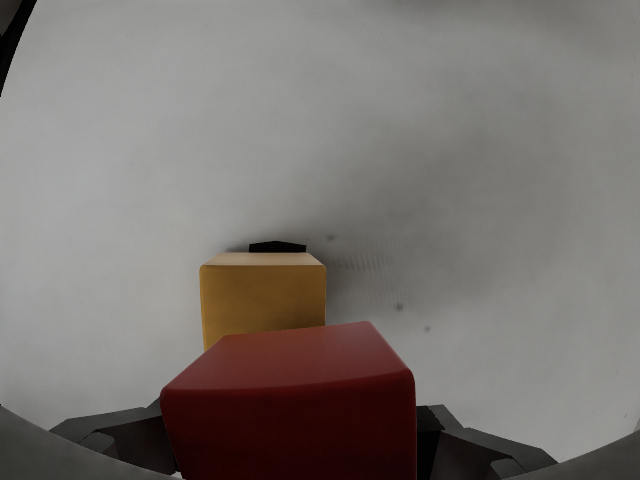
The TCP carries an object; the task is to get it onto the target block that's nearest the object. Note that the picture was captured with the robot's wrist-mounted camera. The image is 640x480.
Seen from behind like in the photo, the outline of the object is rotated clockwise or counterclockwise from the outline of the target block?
counterclockwise
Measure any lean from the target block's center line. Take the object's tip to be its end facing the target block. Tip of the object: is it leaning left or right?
Right.
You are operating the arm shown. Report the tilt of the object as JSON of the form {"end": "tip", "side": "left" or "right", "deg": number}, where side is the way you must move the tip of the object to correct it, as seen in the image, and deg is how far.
{"end": "tip", "side": "left", "deg": 8}
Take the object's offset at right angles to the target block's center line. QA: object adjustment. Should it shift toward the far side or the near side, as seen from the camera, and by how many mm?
Near side, 16.9 mm
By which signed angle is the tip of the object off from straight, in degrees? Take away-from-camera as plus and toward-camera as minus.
+7°
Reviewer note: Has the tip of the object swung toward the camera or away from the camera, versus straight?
The tip has swung 7° away from the camera.
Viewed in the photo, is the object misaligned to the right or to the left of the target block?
Right
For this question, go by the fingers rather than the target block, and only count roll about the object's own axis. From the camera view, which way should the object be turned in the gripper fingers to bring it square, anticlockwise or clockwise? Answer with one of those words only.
clockwise
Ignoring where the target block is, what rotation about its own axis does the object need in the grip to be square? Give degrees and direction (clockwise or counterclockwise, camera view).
10° clockwise
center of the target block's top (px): (263, 328)
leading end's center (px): (305, 397)
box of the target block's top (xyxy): [198, 265, 327, 383]
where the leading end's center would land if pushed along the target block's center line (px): (297, 365)
